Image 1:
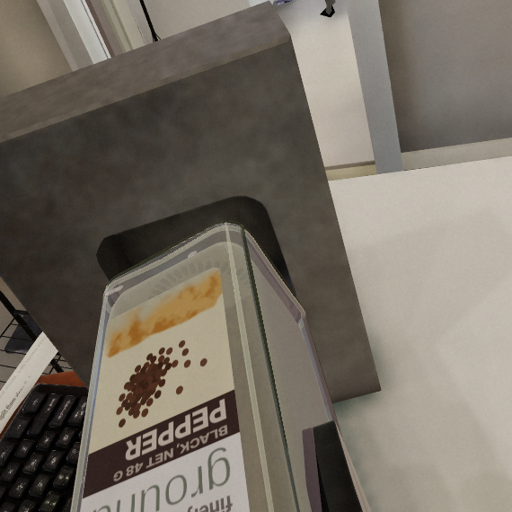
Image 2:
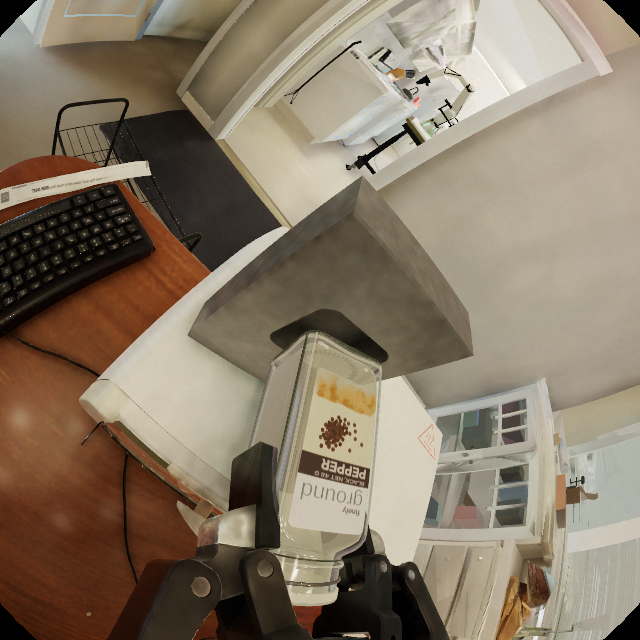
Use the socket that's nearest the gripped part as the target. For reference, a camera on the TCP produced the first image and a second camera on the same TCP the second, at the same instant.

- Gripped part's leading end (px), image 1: [206, 299]
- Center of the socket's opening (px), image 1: [201, 279]
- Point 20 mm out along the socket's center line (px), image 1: [206, 335]
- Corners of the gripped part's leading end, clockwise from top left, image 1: [94, 282], [235, 207], [309, 314], [181, 374]
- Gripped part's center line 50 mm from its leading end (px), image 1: [221, 480]
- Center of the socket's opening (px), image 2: [328, 348]
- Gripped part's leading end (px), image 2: [325, 362]
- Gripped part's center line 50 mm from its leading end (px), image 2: [307, 464]
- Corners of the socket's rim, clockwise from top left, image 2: [263, 336], [330, 303], [395, 359], [326, 378]
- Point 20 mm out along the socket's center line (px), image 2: [320, 384]
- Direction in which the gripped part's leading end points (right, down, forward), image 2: [0.16, -0.76, 0.63]
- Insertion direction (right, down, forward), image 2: [0.20, -0.78, 0.60]
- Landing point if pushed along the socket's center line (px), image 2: [328, 349]
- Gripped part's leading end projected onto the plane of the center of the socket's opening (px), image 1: [204, 279]
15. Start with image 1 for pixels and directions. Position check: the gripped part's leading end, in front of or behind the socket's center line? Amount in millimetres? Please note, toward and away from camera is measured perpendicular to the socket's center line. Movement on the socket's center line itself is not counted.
Behind, 0.2 mm
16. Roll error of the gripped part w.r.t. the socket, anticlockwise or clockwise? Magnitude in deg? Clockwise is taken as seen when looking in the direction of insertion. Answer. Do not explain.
Anticlockwise, 12.0 degrees
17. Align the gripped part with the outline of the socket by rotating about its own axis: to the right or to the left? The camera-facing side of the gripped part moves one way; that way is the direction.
Right
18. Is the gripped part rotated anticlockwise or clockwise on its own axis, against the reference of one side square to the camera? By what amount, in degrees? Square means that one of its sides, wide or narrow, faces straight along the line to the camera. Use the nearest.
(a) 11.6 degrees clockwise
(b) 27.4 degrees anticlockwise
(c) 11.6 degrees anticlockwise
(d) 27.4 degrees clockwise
b
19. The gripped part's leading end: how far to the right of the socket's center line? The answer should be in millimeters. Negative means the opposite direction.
0.9
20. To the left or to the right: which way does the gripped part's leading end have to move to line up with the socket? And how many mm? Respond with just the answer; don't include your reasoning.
Left, 0.9 mm
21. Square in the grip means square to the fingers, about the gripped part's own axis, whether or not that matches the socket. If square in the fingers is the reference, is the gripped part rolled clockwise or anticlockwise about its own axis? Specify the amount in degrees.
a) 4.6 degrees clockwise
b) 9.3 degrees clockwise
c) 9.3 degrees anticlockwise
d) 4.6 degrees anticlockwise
c
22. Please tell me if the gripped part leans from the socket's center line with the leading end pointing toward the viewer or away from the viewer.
Away
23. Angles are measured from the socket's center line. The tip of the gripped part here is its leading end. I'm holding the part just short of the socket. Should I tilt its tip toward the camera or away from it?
Toward the camera.
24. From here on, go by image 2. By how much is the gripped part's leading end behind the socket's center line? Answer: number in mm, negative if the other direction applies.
0.8
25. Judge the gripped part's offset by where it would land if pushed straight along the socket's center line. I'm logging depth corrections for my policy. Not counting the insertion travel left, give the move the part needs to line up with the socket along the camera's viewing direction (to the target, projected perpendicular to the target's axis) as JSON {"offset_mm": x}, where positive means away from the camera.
{"offset_mm": -0.8}
